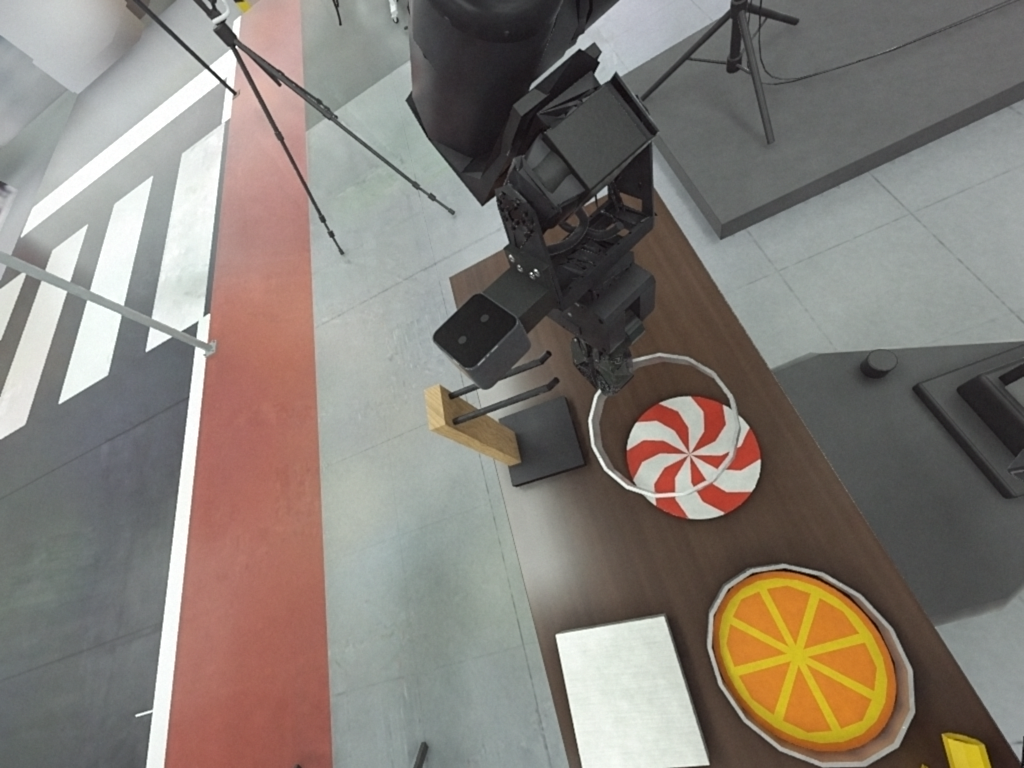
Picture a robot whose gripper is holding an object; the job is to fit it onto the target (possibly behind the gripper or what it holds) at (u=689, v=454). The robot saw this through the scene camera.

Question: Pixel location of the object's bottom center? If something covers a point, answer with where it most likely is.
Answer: [662, 425]

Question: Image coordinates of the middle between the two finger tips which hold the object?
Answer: [605, 391]

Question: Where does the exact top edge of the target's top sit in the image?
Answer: [680, 396]

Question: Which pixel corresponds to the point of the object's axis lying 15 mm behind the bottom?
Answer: [658, 424]

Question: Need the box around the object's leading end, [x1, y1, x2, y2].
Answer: [597, 359, 739, 496]

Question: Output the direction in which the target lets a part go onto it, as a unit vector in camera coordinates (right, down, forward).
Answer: [0.38, 0.34, 0.86]

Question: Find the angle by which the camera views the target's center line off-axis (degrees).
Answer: 11.1

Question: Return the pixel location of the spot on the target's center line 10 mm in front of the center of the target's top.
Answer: [689, 452]

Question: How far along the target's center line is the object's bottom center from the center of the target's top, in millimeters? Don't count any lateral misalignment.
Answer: Can't tell exactly from nearly end-on: about 0 to 45 mm. A look from the side would help.

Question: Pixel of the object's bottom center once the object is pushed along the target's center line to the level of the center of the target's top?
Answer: [664, 434]

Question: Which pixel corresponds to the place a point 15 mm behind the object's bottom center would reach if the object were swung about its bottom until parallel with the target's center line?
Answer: [661, 422]

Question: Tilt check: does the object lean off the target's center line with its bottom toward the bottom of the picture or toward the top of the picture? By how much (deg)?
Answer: 7.2° up

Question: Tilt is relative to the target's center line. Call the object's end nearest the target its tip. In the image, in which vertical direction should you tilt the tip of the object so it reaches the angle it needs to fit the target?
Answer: Down

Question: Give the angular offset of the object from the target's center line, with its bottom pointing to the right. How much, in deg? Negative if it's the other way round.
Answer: 10.0

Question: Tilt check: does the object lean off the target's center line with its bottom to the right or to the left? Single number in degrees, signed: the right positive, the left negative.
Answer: 10.0

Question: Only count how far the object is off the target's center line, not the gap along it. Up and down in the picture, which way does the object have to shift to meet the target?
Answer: Down
